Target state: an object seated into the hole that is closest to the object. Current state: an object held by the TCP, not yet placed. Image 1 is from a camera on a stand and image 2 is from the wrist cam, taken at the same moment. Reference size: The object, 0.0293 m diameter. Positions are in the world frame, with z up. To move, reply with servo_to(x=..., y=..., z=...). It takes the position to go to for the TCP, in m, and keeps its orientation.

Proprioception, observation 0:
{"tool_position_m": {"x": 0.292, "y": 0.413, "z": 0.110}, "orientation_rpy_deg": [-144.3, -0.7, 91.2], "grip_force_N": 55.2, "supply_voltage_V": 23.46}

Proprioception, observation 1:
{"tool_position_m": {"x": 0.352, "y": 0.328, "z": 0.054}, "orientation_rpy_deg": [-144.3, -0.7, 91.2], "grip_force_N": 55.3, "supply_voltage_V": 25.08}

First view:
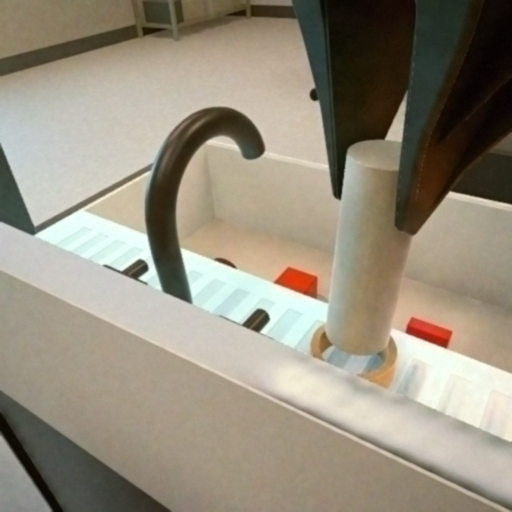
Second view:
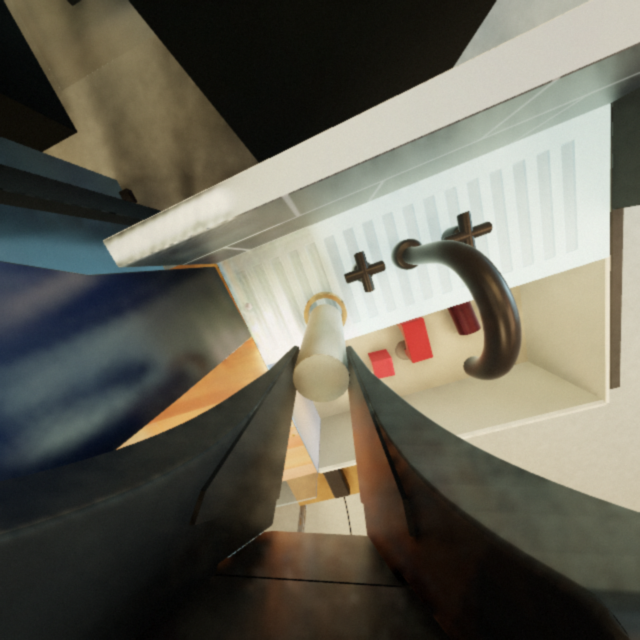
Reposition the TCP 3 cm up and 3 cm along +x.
servo_to(x=0.382, y=0.328, z=0.084)

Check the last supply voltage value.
25.08 V

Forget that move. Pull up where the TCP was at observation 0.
{"x": 0.292, "y": 0.413, "z": 0.110}
